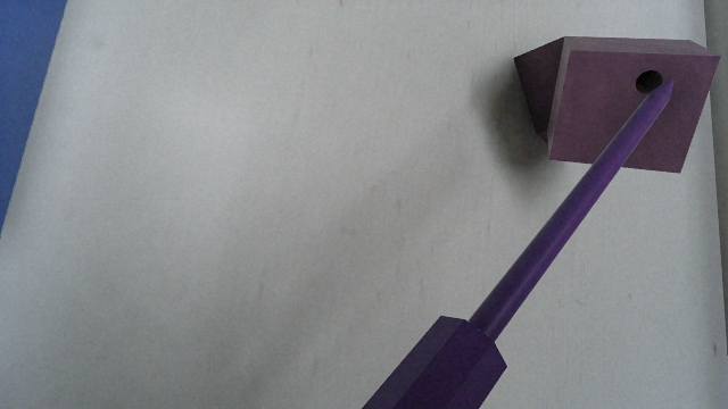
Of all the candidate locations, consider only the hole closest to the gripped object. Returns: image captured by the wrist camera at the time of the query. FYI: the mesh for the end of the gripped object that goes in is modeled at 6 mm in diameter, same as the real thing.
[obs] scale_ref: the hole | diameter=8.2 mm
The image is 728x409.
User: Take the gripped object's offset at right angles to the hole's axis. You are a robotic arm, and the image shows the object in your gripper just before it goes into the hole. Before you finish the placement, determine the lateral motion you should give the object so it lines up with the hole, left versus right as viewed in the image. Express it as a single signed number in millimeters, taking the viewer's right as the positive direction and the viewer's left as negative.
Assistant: -3.2 mm
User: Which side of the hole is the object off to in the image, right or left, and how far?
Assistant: Right, 3.2 mm
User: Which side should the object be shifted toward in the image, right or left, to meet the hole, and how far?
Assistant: Left, 3.2 mm
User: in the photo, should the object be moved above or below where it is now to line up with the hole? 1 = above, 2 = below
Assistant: 2
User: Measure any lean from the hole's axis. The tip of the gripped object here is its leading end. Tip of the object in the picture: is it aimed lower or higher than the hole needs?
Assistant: higher
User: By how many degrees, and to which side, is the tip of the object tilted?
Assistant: 23° to the right
